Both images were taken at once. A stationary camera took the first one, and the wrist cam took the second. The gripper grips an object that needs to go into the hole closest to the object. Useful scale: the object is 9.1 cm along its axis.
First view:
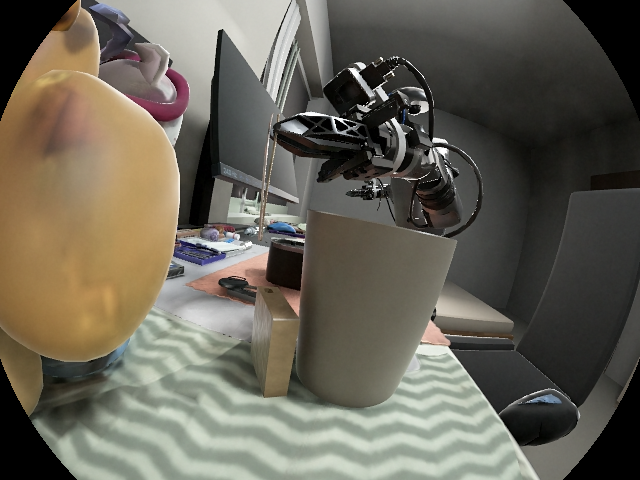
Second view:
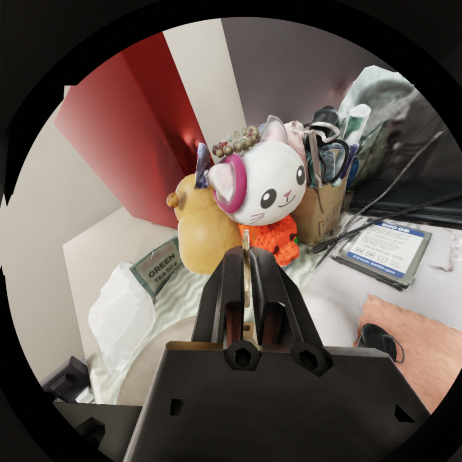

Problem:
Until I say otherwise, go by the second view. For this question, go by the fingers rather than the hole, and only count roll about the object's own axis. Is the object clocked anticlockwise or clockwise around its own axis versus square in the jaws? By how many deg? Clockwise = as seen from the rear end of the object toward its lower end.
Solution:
Hard to tell from this view: somewhere between 42° clockwise and 3° clockwise. I'd look again from closer, or from another side.
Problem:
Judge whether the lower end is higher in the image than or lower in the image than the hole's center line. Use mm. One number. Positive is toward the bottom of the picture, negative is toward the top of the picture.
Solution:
-6
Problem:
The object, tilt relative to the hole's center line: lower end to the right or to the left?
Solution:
left
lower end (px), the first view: (260, 240)
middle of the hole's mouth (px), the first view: (268, 290)
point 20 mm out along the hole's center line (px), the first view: (273, 259)
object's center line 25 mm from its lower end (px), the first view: (263, 200)
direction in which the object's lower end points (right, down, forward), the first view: [-0.05, 0.99, -0.11]
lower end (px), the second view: (246, 306)
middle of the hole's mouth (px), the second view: (246, 327)
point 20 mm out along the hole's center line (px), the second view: (240, 319)
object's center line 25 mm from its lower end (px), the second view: (246, 292)
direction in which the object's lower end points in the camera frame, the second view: [0.06, 0.76, 0.65]
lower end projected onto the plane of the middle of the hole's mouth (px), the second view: (254, 320)
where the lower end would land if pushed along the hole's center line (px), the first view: (253, 285)
